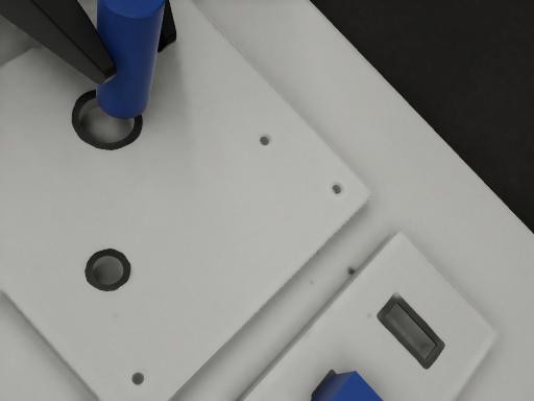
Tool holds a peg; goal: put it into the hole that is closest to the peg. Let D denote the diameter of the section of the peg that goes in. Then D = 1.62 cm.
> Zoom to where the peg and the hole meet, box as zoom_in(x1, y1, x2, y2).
zoom_in(0, 0, 250, 250)
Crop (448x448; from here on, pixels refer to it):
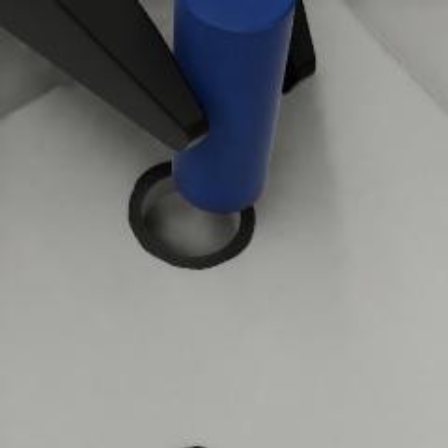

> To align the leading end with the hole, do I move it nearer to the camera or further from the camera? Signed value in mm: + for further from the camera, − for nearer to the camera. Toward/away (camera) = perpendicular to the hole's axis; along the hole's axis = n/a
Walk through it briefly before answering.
Leading end at (219, 174), hole at (191, 213)
Gap along the axis ≈ 6.7 mm
Pushed straight in, it lands at (216, 192)
Its miss has a component of 24.2 px further from the camera
Scale that way ≈ 4.94 px/mm
Offset = 24.2 / 4.94 = 4.9 mm
So: -4.9

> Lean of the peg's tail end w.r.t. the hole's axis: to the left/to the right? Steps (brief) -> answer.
Leading end at (219, 174)
30 mm back along its center line: (229, 69)
If it were straight, that would be at (236, 75)
The difference has a component of 7.5 px to the left
At about 6.91 px/mm, that's 7.5 / 6.91 = 1.1 mm
Its tail end leans asin(1.1 / 30) = 2° that way, so its leading end points to the right
So: Left

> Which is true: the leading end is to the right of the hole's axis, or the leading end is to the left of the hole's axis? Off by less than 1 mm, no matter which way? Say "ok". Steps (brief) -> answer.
Leading end at (219, 174), hole at (191, 213)
Gap along the axis ≈ 6.7 mm
Pushed straight in, it lands at (216, 192)
Its miss has a component of 21.8 px to the right
Scale that way ≈ 5.77 px/mm
Offset = 21.8 / 5.77 = 3.8 mm
So: Right

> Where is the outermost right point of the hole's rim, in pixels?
(240, 221)

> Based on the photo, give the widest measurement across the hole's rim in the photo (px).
100 px

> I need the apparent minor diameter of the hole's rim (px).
85 px

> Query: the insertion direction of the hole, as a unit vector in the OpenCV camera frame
[-0.30, 0.34, 0.89]
